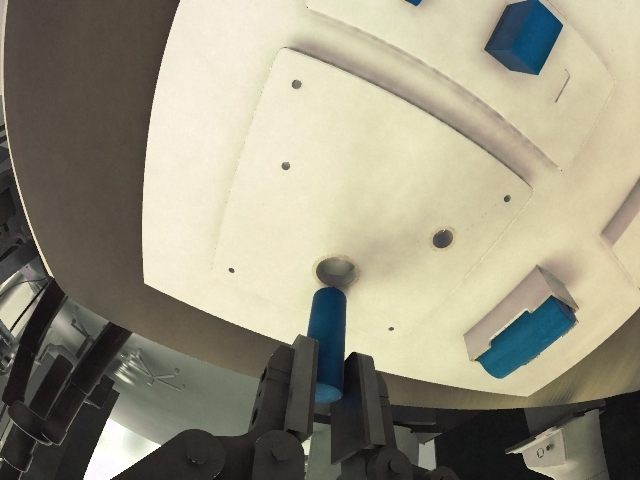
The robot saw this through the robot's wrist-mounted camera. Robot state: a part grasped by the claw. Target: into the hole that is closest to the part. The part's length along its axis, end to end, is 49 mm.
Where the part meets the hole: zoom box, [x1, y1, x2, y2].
[210, 200, 430, 420]
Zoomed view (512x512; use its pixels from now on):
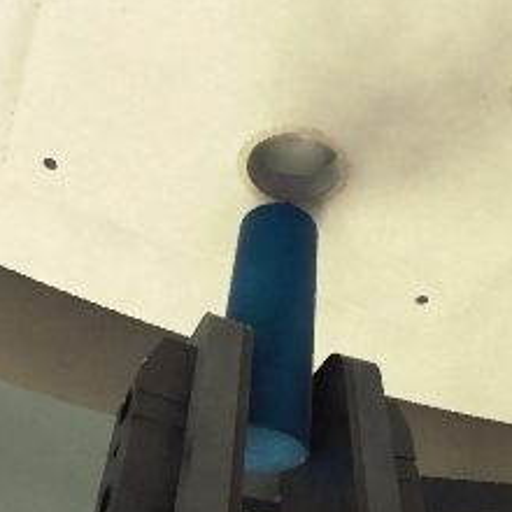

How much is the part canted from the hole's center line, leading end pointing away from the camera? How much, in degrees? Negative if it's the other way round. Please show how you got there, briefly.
If it were straight, the part would be seen about 47° from end-on
It's seen about 43° from end-on
Its back end leans 47 - 43 = 4° toward the camera, so its leading end points away from the camera
Answer: 4

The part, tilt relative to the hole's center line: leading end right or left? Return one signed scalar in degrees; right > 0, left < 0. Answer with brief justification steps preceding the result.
Leading end at (278, 230)
30 mm back along its center line: (267, 352)
If it were straight, that would be at (264, 359)
The difference has a component of 2.5 px right
At about 6.0 px/mm, that's 2.5 / 6.0 = 0.4 mm
Its back end leans asin(0.4 / 30) = 1° that way, so its leading end points left
Answer: -1

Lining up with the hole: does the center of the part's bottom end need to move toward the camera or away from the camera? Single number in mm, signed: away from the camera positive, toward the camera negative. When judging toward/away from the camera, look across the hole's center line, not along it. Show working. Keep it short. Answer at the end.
Leading end at (278, 230), hole at (293, 169)
Gap along the axis ≈ 5.7 mm
Pushed straight in, it lands at (281, 210)
Its miss has a component of 41.7 px away from the camera
Scale that way ≈ 3.61 px/mm
Offset = 41.7 / 3.61 = 11.6 mm
Answer: -11.6
